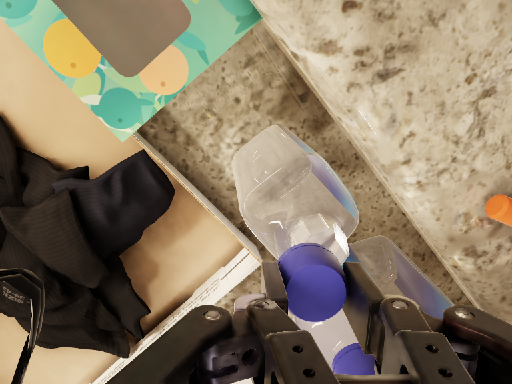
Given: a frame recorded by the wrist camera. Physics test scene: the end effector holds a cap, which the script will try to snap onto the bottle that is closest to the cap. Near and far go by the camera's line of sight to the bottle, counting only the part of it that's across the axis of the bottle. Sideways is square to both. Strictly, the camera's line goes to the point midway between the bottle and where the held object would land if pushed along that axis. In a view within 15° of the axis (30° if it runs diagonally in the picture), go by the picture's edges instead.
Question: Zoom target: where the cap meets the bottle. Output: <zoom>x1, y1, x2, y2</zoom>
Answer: <zoom>200, 200, 360, 360</zoom>
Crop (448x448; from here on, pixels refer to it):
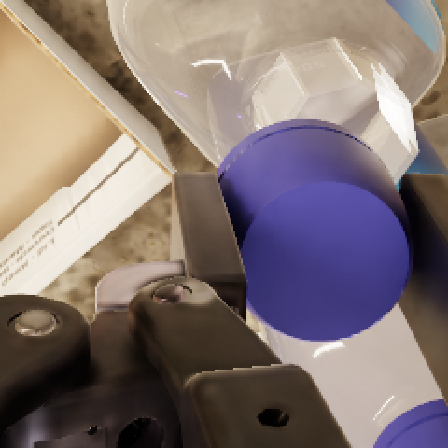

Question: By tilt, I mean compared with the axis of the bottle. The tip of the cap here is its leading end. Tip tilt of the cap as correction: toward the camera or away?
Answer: As correction, the tip should be tilted 10° toward the camera.

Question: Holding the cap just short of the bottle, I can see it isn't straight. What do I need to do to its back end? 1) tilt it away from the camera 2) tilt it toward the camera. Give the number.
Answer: 1

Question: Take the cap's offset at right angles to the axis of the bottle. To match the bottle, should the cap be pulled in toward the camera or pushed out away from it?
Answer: Pulled in

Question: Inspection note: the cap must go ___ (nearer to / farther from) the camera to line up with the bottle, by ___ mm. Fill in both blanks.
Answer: Nearer to, 3 mm

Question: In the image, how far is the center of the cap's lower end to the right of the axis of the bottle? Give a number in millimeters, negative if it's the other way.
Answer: -12

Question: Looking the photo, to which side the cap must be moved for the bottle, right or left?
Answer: Right

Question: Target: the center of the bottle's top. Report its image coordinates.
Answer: (346, 146)

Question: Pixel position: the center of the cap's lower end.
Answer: (299, 207)

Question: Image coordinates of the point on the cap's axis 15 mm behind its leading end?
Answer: (316, 244)

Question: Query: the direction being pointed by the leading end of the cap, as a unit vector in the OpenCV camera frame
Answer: [-0.04, -0.16, 0.99]

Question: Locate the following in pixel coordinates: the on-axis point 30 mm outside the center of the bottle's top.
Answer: (403, 244)

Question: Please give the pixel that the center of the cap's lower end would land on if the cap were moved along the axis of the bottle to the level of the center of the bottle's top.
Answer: (292, 190)
